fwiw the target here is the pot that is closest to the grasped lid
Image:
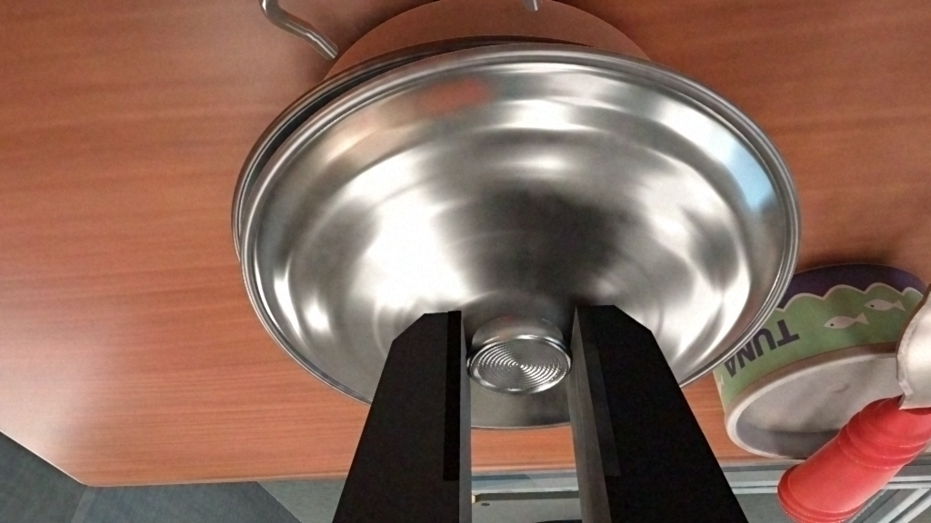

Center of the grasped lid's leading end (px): [513, 288]
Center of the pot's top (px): [492, 274]
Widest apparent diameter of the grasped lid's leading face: 546 px
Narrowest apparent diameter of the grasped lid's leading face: 377 px
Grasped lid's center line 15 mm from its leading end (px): [518, 357]
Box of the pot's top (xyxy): [228, 40, 761, 394]
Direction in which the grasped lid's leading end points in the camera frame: [0.00, -0.72, 0.69]
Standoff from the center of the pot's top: 8 mm
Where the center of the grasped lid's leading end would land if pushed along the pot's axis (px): [512, 255]
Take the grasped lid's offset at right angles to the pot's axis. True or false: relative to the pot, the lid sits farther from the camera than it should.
False
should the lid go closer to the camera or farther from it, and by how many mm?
farther from the camera, 5 mm
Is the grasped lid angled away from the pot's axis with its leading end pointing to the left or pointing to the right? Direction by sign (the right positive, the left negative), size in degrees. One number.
-1
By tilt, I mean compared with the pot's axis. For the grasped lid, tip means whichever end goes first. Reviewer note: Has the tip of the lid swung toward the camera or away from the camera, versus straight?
The tip has swung 3° away from the camera.
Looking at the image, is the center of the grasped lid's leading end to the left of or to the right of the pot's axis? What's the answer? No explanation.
Right
